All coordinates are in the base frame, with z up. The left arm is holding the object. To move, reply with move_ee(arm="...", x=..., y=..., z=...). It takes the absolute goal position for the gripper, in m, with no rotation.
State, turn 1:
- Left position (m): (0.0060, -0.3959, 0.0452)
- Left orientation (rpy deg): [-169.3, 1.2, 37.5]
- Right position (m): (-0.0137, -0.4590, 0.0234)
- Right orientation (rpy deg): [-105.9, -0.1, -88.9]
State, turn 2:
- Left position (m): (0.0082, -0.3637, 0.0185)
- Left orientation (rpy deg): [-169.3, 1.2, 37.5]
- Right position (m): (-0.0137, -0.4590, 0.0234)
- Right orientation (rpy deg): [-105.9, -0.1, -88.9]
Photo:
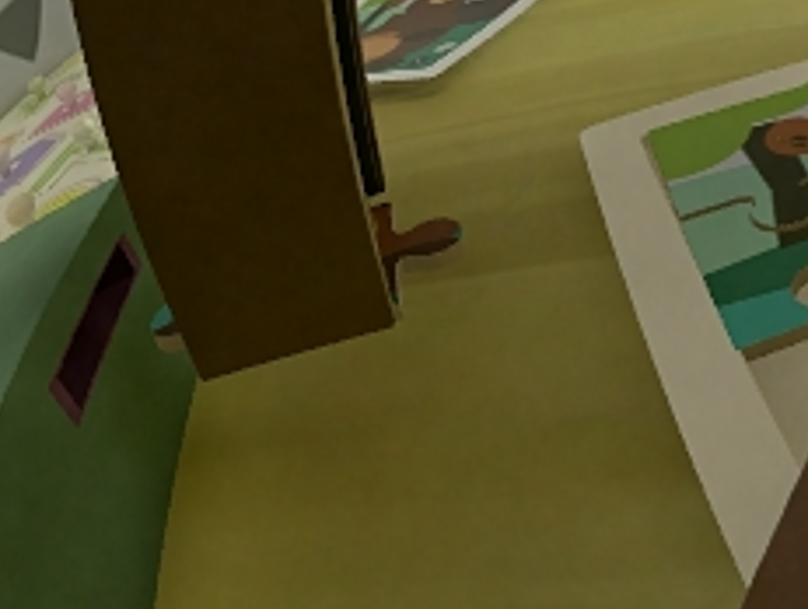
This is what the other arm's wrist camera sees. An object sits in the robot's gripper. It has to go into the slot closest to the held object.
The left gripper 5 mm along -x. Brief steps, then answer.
Now at (0.0082, -0.3637, 0.0185)
Move by (-0.0050, 0.0000, 0.0000)
x: 0.0082 - 0.0050 = 0.0032
y: -0.3637 + 0.0000 = -0.3637
z: 0.0185 + 0.0000 = 0.0185
Answer: move_ee(arm="left", x=0.0032, y=-0.3637, z=0.0185)

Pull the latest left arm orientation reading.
[-169.3, 1.2, 37.5]
